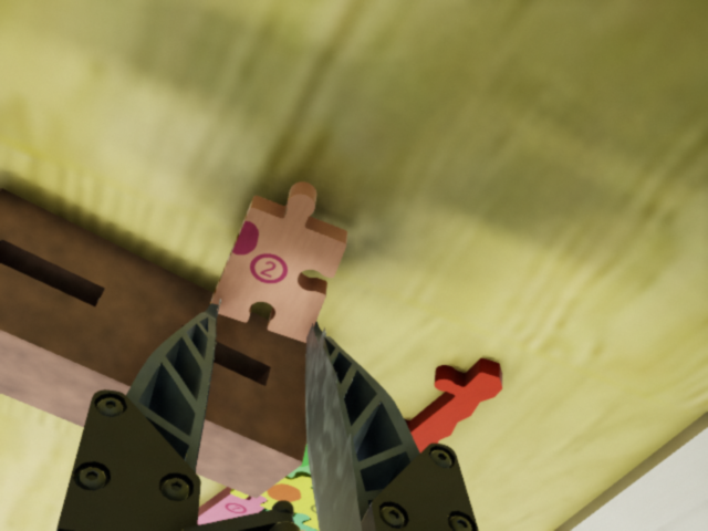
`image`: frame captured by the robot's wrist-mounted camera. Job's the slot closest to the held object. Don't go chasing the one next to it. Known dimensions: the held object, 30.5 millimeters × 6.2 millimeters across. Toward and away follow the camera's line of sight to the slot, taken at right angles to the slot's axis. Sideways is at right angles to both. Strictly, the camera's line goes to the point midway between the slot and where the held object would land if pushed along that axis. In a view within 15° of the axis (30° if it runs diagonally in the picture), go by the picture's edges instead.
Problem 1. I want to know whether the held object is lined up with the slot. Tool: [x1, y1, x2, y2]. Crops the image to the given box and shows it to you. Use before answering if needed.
[110, 140, 450, 480]
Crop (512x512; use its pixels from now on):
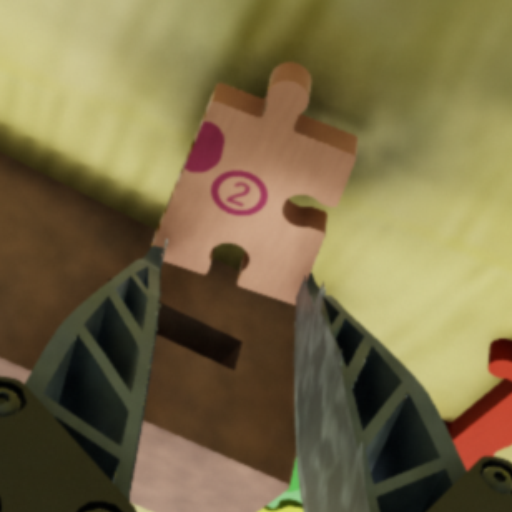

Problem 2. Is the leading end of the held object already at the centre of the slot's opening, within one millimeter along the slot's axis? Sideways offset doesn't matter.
No

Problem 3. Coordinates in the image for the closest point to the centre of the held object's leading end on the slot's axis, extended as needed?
(222, 269)

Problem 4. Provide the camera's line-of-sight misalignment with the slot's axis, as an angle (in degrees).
36 degrees

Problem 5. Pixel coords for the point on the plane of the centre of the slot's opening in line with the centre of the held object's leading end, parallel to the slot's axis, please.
(175, 326)

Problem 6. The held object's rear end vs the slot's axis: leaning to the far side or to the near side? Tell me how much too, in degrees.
Far side, 7 degrees

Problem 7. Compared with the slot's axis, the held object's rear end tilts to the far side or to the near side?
Far side

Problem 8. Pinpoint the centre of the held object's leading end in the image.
(225, 271)

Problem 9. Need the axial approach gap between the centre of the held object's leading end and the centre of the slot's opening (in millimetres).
24 mm

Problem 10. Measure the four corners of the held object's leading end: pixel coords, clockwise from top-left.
(154, 235), (299, 284), (296, 306), (147, 256)

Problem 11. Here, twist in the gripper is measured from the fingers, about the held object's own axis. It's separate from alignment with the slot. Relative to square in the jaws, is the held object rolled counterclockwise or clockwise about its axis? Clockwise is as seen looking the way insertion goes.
Clockwise
